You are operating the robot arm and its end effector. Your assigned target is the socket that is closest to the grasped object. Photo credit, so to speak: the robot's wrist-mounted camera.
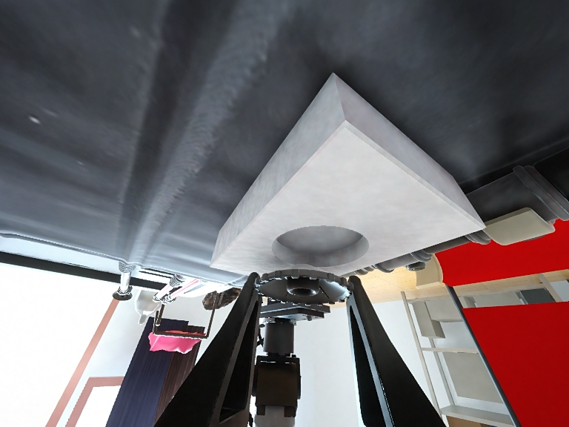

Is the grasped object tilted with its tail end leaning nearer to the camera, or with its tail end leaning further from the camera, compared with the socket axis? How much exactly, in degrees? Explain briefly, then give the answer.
Leading end at (303,267)
10 mm back along its center line: (302,284)
If it were straight, that would be at (303,285)
The difference has a component of 0.2 px nearer to the camera
At about 0.5 px/mm, that's 0.2 / 0.5 = 0.4 mm
Its tail end leans asin(0.4 / 10) = 2° that way, so its leading end points further from the camera
Answer: 2° nearer

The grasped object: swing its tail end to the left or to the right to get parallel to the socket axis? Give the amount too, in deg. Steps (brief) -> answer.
Leading end at (303,267)
10 mm back along its center line: (302,284)
If it were straight, that would be at (303,285)
The difference has a component of 0.4 px to the left
At about 1.8 px/mm, that's 0.4 / 1.8 = 0.2 mm
Its tail end leans asin(0.2 / 10) = 1° that way, so its leading end points to the right
Answer: 1° right

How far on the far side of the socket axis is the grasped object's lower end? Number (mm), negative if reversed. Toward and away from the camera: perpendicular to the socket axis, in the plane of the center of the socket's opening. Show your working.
Leading end at (303,267), socket at (318,250)
Gap along the axis ≈ 1.2 mm
Pushed straight in, it lands at (303,265)
Its miss has a component of 14.7 px further from the camera
Scale that way ≈ 0.71 px/mm
Offset = 14.7 / 0.71 = 20.7 mm
Answer: 20.7

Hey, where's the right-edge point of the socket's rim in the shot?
(367,250)

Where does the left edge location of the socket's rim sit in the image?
(272,250)

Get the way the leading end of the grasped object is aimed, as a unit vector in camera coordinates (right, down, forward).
[0.07, -0.79, 0.61]

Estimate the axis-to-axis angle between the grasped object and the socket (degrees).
3
